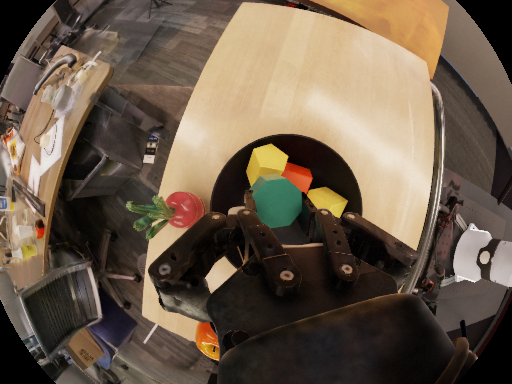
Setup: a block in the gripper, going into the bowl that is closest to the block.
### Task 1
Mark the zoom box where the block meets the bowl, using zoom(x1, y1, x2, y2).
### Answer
zoom(120, 70, 400, 350)
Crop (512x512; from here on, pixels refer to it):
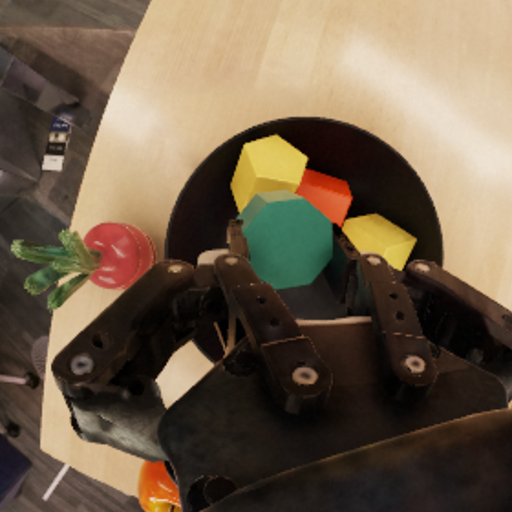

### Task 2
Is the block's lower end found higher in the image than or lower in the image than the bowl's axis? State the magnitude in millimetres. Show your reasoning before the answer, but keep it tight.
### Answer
Leading end at [274, 227], bowl at [308, 260]
Gap along the axis ≈ 21.1 mm
Pushed straight in, it lands at [274, 228]
Its miss has a component of 32.6 px toward the top of the picture
Scale that way ≈ 1.75 px/mm
Offset = 32.6 / 1.75 = 18.6 mm
=> higher, 18.6 mm

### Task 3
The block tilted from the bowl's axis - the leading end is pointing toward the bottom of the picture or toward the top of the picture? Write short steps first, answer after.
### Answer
Leading end at [274, 227]
30 mm back along its center line: [286, 241]
If it were straight, that would be at [273, 226]
The difference has a component of 14.7 px toward the bottom of the picture
At about 2.34 px/mm, that's 14.7 / 2.34 = 6.3 mm
Its back end leans asin(6.3 / 30) = 12° that way, so its leading end points toward the top of the picture
=> up

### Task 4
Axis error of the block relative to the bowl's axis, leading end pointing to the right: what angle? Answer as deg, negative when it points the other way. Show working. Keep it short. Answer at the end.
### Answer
Leading end at [274, 227]
30 mm back along its center line: [286, 241]
If it were straight, that would be at [273, 226]
The difference has a component of 12.8 px to the right
At about 2.34 px/mm, that's 12.8 / 2.34 = 5.5 mm
Its back end leans asin(5.5 / 30) = 11° that way, so its leading end points to the left
=> -11

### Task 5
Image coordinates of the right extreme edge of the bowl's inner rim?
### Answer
[441, 258]

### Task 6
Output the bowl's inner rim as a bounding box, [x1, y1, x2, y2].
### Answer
[167, 119, 441, 393]

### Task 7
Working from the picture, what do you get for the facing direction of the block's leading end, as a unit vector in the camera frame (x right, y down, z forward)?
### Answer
[-0.11, -0.18, 0.98]

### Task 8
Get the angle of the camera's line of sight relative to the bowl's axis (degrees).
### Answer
7°

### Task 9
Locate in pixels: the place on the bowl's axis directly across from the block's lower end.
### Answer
[312, 263]
